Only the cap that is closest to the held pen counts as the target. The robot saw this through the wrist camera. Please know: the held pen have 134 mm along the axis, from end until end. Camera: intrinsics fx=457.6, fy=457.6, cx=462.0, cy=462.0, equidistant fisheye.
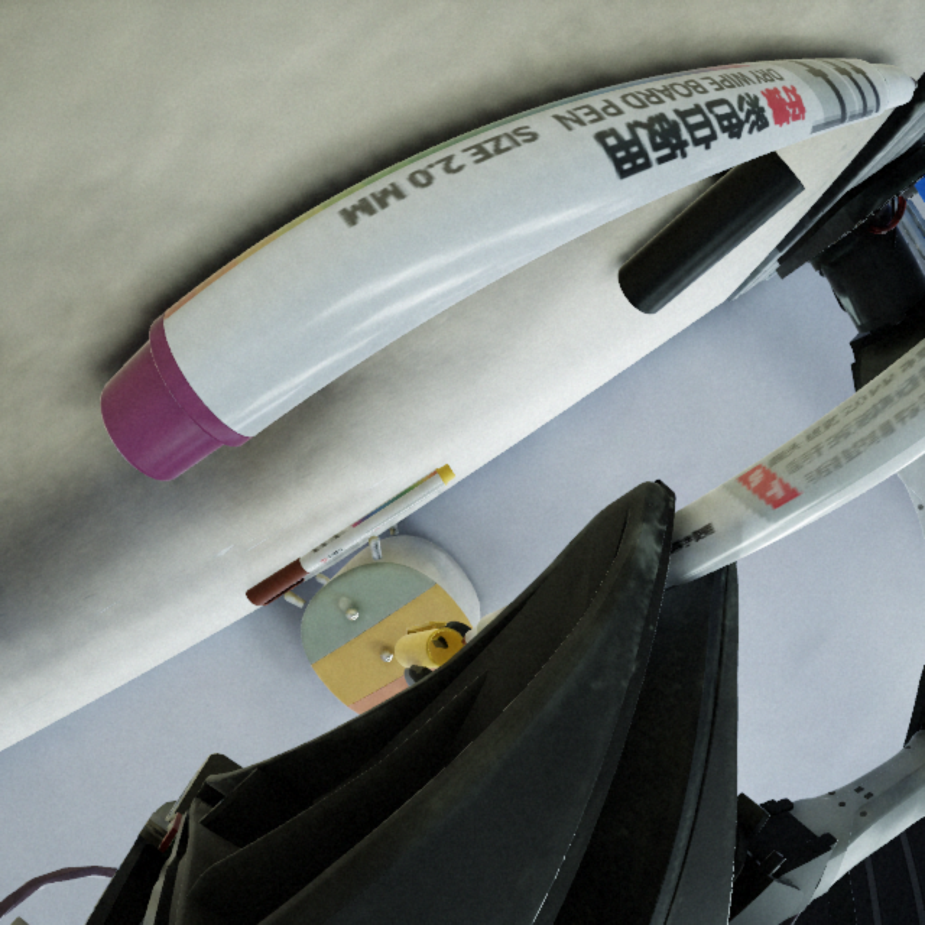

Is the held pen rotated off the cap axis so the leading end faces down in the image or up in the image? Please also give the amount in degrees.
down, 6°

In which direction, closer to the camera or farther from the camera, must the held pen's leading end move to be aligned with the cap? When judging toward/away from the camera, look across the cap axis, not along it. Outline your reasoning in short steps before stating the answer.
Leading end at (463, 642), cap at (446, 647)
Gap along the axis ≈ 6.6 mm
Pushed straight in, it lands at (455, 643)
Its miss has a component of 9.4 px farther from the camera
Scale that way ≈ 3.63 px/mm
Offset = 9.4 / 3.63 = 2.6 mm
So: closer

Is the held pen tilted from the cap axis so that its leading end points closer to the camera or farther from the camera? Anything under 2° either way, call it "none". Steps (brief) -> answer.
Leading end at (463, 642)
50 mm back along its center line: (609, 582)
If it were straight, that would be at (569, 622)
The difference has a component of 50.9 px farther from the camera
At about 5.04 px/mm, that's 50.9 / 5.04 = 10.1 mm
Its back end leans asin(10.1 / 50) = 12° that way, so its leading end points closer to the camera
So: closer

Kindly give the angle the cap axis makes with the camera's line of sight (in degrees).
17°

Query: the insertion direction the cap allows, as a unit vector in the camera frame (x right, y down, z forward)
[-0.32, 0.41, 0.85]

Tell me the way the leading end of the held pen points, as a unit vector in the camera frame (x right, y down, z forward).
[-0.49, 0.49, 0.72]

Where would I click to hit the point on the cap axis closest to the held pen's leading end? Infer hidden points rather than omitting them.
(453, 646)
